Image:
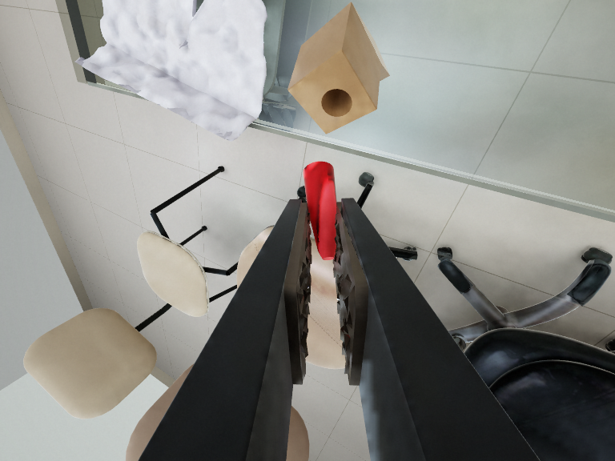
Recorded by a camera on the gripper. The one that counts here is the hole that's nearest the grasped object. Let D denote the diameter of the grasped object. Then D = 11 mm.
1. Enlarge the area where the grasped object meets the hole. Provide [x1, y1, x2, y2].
[160, 20, 450, 310]
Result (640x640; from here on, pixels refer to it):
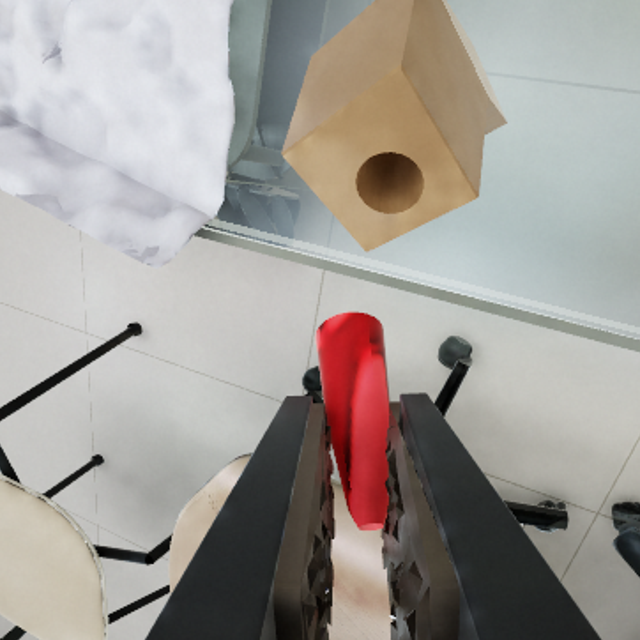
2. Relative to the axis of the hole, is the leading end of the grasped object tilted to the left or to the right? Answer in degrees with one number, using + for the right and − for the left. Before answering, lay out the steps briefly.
Leading end at (349, 335)
30 mm back along its center line: (369, 512)
If it were straight, that would be at (315, 510)
The difference has a component of 53.3 px to the right
At about 7.24 px/mm, that's 53.3 / 7.24 = 7.4 mm
Its back end leans asin(7.4 / 30) = 14° that way, so its leading end points to the left
=> -14
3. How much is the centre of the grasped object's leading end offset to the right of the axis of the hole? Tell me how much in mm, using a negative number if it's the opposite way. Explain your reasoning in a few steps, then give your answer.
Leading end at (349, 335), hole at (389, 184)
Gap along the axis ≈ 32.6 mm
Pushed straight in, it lands at (377, 191)
Its miss has a component of 10.4 px to the left
Scale that way ≈ 5.45 px/mm
Offset = 10.4 / 5.45 = 1.9 mm
=> -1.9
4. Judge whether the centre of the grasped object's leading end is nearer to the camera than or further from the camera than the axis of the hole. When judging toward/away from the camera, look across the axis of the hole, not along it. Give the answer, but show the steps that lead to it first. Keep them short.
Leading end at (349, 335), hole at (389, 184)
Gap along the axis ≈ 32.6 mm
Pushed straight in, it lands at (377, 191)
Its miss has a component of 9.2 px further from the camera
Scale that way ≈ 4.86 px/mm
Offset = 9.2 / 4.86 = 1.9 mm
=> further
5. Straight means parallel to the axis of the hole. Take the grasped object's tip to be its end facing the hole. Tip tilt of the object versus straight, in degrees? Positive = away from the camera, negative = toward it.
+2°
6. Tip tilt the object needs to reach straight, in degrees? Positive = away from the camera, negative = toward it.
-2°
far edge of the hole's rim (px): (383, 213)
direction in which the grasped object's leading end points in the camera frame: [-0.07, -0.91, 0.40]
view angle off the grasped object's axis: 53°
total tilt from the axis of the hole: 14°
